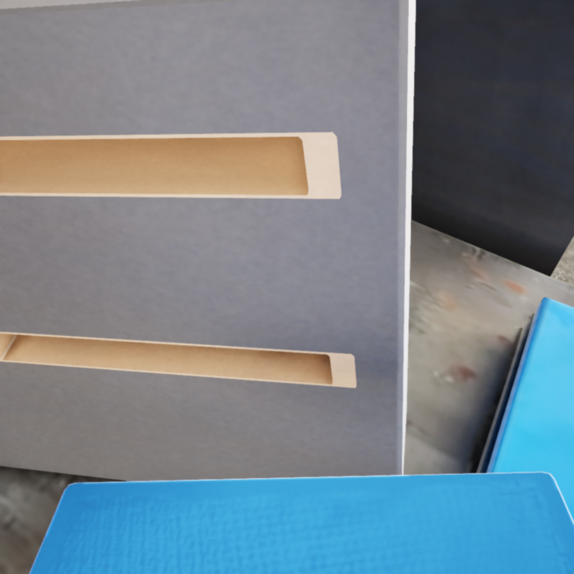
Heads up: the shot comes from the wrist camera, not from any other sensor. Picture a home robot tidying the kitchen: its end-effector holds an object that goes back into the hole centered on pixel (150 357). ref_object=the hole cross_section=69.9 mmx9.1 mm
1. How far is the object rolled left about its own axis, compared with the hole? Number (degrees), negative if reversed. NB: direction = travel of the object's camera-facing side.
-3.3

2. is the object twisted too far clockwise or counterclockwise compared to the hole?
clockwise

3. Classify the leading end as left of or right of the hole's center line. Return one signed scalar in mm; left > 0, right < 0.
-31

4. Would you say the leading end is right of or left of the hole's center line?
right

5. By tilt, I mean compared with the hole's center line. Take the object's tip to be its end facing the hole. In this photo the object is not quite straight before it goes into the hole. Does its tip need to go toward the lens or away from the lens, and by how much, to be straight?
Toward the lens, 14.5°

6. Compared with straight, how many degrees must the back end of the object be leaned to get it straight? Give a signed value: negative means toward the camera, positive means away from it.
+14.5°

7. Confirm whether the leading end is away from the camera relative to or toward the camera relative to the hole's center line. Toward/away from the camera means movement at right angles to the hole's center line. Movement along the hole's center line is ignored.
toward

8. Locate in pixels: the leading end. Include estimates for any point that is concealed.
(309, 488)

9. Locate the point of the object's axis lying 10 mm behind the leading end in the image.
(309, 552)

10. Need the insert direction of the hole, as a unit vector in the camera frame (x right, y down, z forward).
[0.18, -0.72, 0.67]

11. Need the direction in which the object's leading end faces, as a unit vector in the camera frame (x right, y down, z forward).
[0.03, -0.56, 0.83]

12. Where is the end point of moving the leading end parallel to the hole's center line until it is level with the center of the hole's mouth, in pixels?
(331, 347)

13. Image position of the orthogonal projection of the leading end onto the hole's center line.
(99, 483)
